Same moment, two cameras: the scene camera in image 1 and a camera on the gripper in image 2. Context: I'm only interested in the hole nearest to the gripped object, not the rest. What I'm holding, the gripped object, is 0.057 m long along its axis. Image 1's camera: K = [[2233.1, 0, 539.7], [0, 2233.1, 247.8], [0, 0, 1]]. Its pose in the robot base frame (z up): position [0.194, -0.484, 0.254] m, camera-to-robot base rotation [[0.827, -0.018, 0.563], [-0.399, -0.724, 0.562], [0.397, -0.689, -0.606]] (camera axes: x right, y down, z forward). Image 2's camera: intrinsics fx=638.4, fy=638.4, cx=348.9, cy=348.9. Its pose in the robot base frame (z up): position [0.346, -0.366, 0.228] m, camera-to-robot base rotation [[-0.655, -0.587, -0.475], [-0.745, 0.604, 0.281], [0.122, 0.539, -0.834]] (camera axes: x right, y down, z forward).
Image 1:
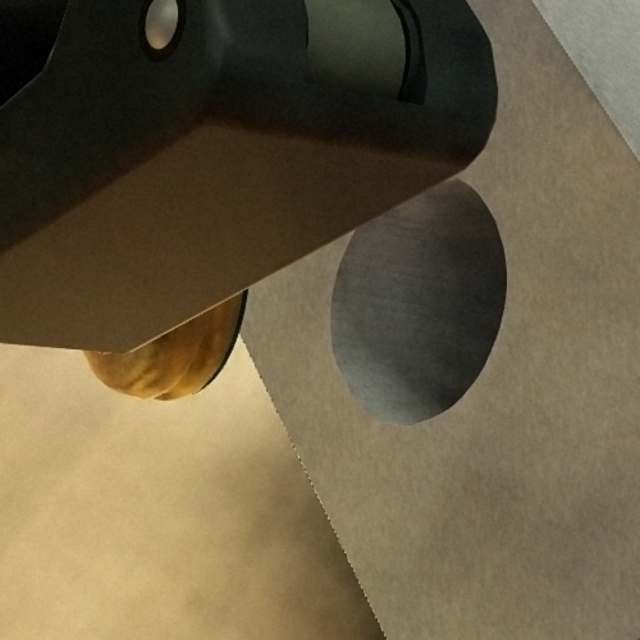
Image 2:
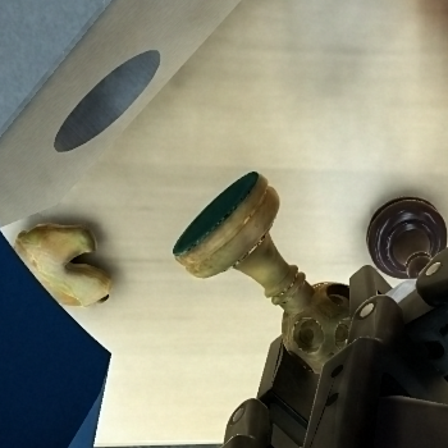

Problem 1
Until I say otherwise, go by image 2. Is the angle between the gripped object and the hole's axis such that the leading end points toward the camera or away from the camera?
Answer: toward
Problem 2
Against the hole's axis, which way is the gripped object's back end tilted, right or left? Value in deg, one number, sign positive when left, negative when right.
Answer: 0
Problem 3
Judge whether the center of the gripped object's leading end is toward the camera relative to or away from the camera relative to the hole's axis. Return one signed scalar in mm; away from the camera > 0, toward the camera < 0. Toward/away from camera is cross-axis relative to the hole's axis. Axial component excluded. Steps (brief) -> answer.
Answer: Image 2: leading end at (213, 211), hole at (109, 102)
Image 1: leading end at (193, 272), hole at (415, 300)
Let g be the gap along the axis, d the offset away from image 2's camera, and s the offset to the right in image 2
s ≈ -0.1 mm
In image 2 it looks 33.8 mm out along the axis: 0.97 g + 0.23 d = 33.8
In image 1 it looks 1.5 mm across the axis (down is positive): 0.52 d + 0.85 s = 1.5
Solving: g = 34.1 mm, d = 3.0 mm
So: 3.0
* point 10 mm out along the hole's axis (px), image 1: (357, 289)
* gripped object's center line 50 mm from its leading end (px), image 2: (337, 340)
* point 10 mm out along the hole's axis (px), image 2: (141, 135)
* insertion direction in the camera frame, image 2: [-0.67, -0.70, -0.26]
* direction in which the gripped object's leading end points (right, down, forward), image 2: [-0.63, -0.65, -0.43]
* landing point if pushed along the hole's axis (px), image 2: (111, 104)
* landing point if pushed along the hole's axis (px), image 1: (400, 308)
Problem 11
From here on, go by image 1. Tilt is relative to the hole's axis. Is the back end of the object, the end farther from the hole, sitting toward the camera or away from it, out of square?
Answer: Away from it
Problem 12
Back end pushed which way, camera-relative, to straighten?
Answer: Toward the camera.
